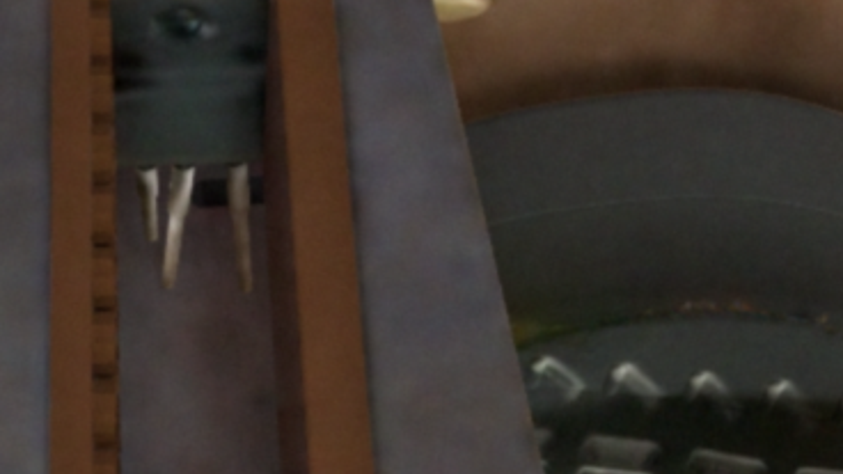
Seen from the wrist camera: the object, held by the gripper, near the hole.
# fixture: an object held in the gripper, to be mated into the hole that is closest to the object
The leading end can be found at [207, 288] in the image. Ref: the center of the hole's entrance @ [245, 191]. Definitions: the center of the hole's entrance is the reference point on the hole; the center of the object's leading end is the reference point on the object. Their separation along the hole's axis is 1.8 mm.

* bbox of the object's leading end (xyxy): [163, 280, 251, 295]
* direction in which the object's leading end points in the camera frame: [0.15, 0.58, 0.80]
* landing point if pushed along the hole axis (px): [210, 303]
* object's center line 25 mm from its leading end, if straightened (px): [164, 34]
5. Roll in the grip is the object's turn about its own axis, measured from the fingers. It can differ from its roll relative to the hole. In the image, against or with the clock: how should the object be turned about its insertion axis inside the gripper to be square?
against the clock
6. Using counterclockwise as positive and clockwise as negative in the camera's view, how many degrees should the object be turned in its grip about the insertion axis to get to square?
+3°
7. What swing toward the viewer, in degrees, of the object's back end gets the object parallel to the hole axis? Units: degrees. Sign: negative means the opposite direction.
-2
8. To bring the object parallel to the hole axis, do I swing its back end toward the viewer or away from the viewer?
away
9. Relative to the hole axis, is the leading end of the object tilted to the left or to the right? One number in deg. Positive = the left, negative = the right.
+1
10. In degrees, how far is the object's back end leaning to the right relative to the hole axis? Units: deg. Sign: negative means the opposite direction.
+1
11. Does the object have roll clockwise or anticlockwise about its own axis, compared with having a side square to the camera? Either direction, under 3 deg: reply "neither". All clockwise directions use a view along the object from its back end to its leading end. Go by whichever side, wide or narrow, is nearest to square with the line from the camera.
clockwise
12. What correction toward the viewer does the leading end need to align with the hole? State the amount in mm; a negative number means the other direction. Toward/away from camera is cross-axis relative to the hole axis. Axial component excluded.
-9.2
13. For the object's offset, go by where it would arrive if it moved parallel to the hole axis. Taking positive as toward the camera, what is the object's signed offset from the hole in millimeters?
+9.2 mm
